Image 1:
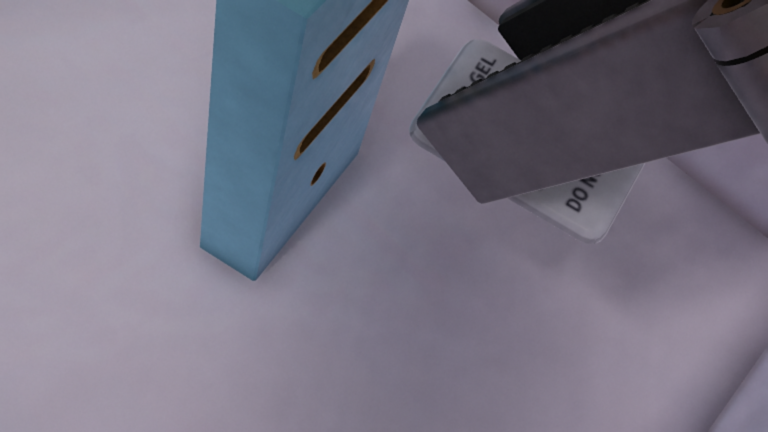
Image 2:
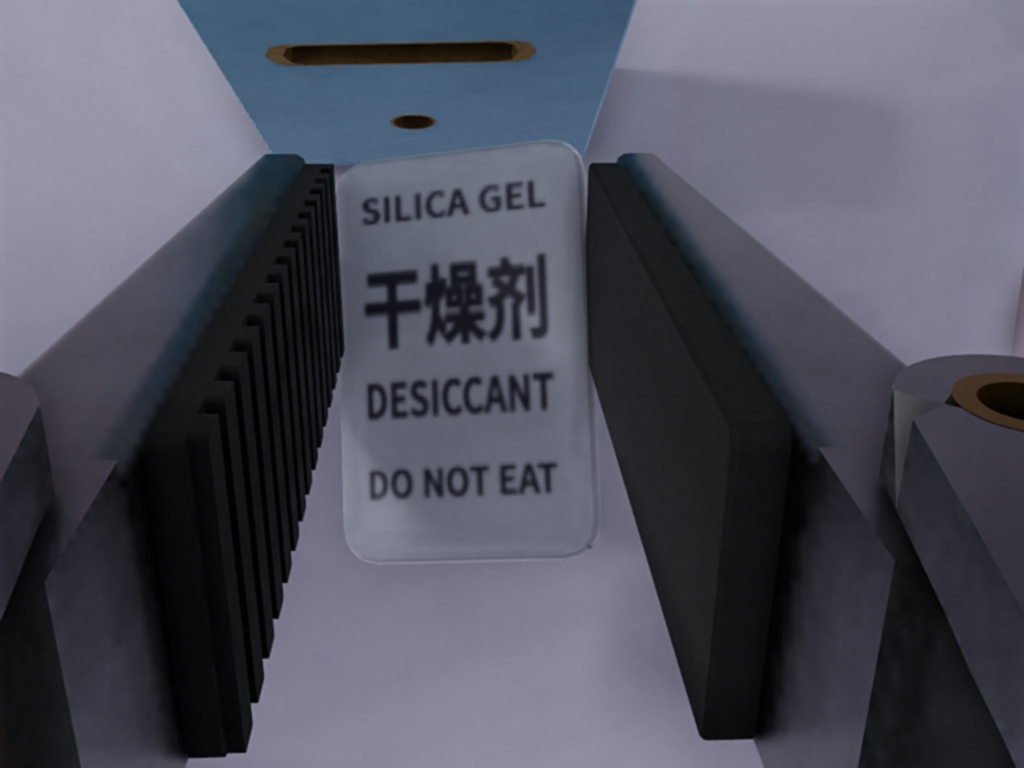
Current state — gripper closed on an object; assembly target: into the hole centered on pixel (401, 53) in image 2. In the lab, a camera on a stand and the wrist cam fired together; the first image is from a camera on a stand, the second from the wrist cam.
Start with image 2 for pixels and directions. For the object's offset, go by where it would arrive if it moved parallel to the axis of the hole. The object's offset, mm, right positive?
6.2 mm

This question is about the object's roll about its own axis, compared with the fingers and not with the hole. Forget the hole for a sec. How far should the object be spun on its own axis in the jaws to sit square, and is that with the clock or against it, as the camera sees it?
17 degrees with the clock

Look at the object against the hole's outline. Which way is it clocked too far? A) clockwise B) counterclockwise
B

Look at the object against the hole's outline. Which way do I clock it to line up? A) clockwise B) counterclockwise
A

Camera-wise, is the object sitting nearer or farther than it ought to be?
nearer

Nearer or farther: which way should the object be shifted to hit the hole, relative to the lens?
Farther

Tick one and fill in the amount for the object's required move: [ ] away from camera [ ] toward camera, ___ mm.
Away from camera, 16.3 mm
